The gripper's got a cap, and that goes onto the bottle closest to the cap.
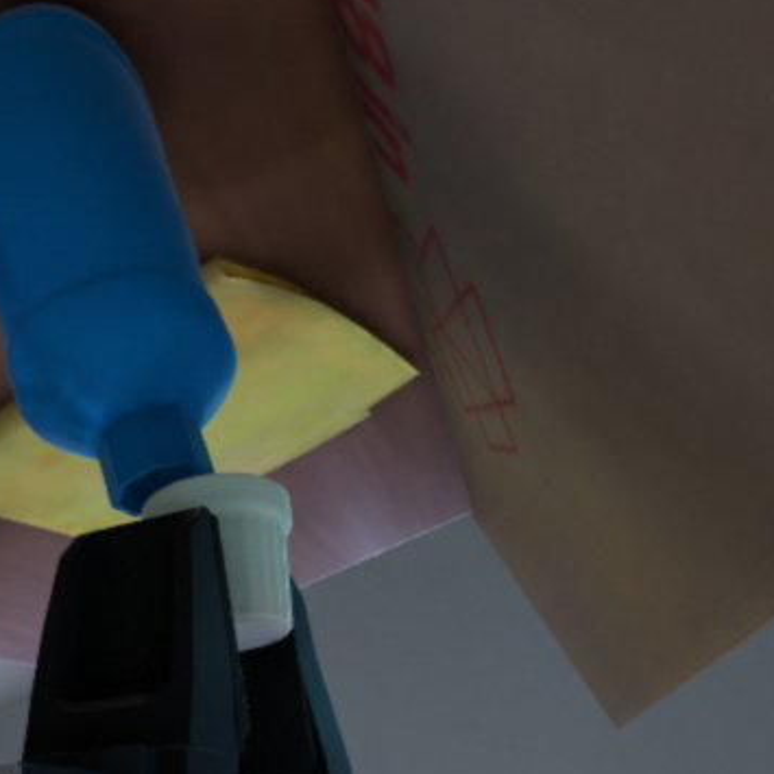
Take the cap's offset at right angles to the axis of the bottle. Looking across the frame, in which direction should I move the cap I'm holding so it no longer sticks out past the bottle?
To the left.
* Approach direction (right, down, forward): [-0.30, -0.82, 0.48]
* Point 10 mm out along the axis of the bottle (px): (177, 536)
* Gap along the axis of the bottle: 9.9 mm

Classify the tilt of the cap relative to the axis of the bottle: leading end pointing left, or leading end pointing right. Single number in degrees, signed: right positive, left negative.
11.3

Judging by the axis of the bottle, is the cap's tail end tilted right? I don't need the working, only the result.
No
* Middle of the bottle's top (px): (163, 489)
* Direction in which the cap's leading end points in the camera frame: [-0.11, -0.87, 0.49]

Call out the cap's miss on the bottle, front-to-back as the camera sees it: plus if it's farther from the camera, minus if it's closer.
-8.2 mm

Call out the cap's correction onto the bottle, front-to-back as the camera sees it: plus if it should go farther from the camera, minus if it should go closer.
+8.2 mm
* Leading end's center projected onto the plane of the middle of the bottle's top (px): (198, 456)
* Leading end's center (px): (215, 503)
